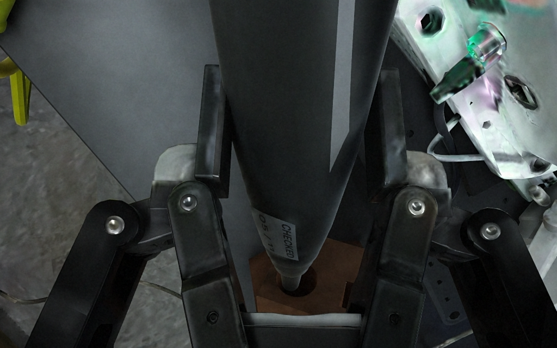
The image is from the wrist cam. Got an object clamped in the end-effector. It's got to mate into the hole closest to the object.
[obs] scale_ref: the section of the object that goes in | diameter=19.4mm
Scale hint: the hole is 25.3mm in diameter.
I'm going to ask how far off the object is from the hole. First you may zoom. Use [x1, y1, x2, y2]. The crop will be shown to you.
[190, 188, 350, 348]
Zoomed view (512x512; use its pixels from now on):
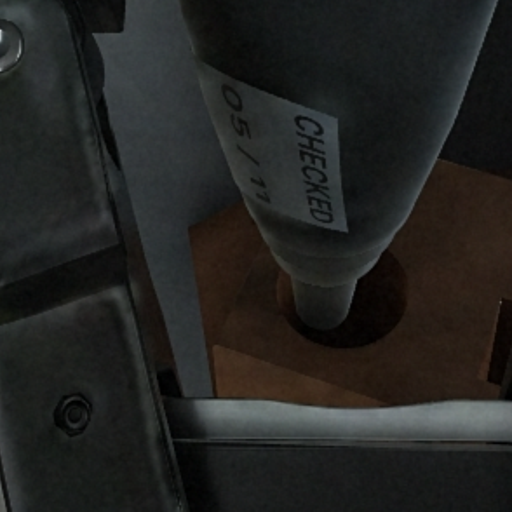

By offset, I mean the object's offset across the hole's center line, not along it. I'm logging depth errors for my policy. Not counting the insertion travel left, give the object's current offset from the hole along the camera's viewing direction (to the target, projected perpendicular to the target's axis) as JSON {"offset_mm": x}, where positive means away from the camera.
{"offset_mm": -5}

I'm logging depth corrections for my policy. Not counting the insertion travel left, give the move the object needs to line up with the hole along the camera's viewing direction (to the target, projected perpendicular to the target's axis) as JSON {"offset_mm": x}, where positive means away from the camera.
{"offset_mm": 5}

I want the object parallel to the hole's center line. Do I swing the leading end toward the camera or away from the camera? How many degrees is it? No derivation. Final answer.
toward, 9.1 degrees

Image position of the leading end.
(322, 304)

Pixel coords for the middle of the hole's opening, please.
(342, 288)

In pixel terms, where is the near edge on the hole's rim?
(341, 348)

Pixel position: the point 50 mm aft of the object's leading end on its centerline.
(326, 174)

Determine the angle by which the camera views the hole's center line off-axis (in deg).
33.0 degrees

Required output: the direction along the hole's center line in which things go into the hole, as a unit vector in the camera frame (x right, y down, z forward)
[0.01, 0.73, 0.68]

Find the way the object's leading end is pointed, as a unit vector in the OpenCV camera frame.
[0.01, 0.62, 0.79]

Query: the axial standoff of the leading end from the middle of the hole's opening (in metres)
0.003 m

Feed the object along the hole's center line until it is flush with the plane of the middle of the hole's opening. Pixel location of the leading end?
(322, 312)
